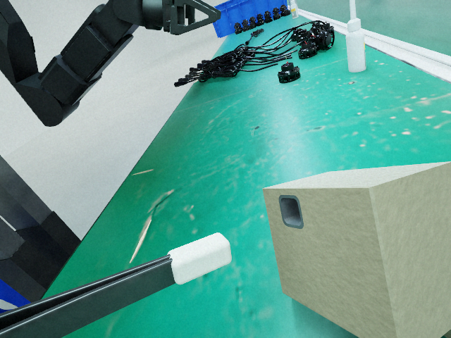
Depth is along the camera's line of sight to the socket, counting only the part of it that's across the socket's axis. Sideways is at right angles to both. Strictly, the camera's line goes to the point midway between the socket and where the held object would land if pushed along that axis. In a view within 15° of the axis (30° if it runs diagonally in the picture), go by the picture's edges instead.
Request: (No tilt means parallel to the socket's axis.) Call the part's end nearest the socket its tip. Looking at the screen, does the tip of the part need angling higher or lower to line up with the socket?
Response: Lower

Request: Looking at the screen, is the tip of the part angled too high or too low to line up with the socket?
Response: Too high

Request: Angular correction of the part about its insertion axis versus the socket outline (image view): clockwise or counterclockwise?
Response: counterclockwise

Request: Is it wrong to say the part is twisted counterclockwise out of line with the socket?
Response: Yes

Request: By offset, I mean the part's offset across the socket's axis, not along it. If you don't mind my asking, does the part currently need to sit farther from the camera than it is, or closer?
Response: farther

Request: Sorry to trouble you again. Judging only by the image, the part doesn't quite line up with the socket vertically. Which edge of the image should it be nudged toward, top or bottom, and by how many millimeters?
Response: Top, 5 mm

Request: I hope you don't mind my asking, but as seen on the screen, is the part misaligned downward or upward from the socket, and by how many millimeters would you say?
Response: Downward, 5 mm

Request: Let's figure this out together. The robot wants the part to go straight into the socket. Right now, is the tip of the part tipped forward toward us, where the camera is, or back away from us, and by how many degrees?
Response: Forward toward us, 3 degrees.

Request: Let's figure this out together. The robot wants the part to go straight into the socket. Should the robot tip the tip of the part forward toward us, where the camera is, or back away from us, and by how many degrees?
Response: Back away from us, 3 degrees.

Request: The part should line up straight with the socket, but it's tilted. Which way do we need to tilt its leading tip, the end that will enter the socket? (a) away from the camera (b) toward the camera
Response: a
